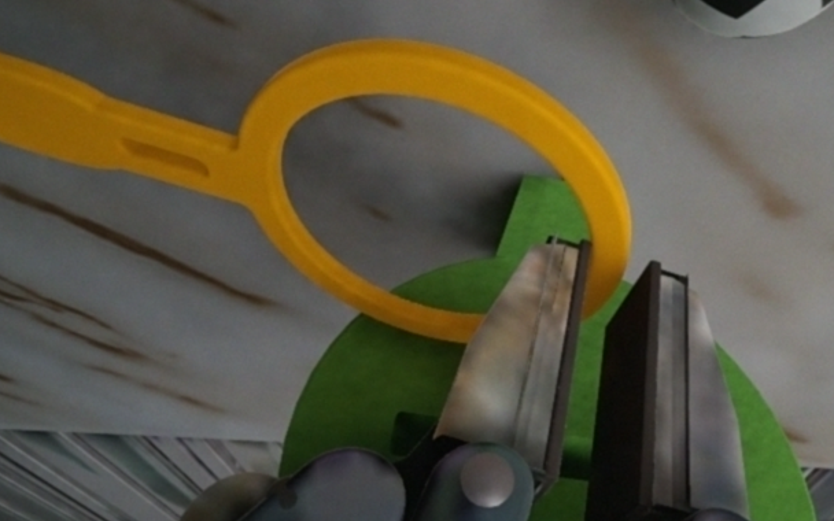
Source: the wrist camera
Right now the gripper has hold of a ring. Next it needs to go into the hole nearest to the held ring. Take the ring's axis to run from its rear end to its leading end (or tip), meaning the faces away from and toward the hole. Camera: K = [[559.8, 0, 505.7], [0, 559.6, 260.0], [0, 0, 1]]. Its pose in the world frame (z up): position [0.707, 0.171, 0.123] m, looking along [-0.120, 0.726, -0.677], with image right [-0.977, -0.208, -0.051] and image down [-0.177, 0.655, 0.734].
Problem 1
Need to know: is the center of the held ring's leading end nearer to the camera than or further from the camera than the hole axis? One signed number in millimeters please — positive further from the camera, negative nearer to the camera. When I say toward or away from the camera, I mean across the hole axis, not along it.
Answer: 14.2

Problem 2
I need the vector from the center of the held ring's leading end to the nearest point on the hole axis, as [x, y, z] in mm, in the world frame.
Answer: [-30.6, 0.0, 22.3]

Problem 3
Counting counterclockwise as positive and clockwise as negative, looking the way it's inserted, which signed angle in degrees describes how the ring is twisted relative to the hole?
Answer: -8°

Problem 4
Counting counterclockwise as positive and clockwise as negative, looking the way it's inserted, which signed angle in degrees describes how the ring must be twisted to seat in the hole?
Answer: 8°

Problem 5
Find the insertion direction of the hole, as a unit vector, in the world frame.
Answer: [0.00, 1.00, 0.00]

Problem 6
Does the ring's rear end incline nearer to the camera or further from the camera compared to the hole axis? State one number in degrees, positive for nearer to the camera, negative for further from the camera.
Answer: 5

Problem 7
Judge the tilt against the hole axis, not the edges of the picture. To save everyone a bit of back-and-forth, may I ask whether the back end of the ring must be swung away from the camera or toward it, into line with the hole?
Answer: Away

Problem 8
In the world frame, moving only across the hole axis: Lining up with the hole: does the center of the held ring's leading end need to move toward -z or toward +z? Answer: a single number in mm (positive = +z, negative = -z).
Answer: 22.3

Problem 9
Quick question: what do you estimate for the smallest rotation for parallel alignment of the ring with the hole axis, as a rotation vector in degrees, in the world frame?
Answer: [5, 0, 0]
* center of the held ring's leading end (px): (417, 326)
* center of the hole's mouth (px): (565, 455)
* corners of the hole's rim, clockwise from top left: (396, 410), (721, 457), (730, 500), (387, 454)
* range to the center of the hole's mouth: 10.8 cm

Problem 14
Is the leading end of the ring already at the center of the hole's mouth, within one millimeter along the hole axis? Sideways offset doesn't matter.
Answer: yes
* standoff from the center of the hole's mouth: 0.5 mm
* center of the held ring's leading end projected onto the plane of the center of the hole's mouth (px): (417, 327)
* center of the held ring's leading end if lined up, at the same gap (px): (566, 454)
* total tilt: 5 degrees
